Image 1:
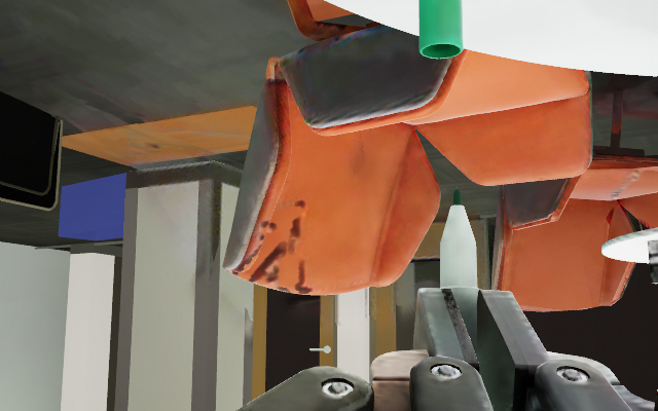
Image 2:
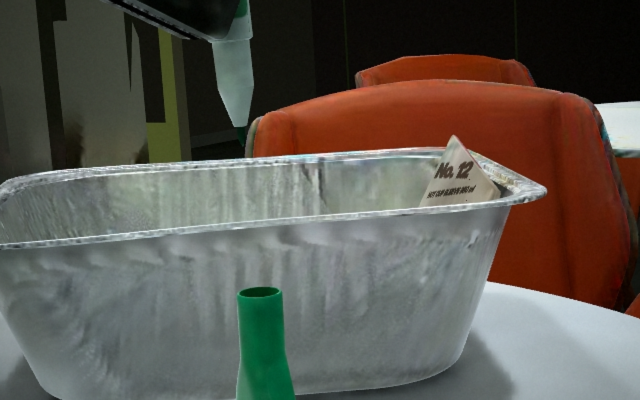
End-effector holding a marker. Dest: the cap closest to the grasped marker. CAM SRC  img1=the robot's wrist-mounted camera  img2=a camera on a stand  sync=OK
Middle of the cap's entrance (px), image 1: (441, 51)
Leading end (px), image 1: (456, 185)
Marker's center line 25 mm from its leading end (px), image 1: (458, 290)
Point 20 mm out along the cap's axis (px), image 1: (442, 129)
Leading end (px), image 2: (243, 147)
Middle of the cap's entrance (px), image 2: (259, 292)
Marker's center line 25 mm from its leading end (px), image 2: (230, 38)
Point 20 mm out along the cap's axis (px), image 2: (253, 208)
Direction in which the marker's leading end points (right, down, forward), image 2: [0.10, 0.97, 0.21]
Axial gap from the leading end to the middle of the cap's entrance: 33.9 mm
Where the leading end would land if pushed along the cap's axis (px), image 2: (252, 289)
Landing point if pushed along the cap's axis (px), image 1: (454, 51)
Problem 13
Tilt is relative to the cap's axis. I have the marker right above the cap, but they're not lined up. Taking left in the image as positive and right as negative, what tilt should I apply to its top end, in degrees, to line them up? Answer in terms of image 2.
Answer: -3°
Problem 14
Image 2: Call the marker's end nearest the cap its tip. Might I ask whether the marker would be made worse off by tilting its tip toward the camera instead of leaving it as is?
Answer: No
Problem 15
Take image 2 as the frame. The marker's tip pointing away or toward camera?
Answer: away
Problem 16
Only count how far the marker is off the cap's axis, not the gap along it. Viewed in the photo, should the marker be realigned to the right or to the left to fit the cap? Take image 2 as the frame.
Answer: Right
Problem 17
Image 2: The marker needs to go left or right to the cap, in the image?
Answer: Right
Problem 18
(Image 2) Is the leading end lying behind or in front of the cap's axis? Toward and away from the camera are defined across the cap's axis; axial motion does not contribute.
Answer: Behind
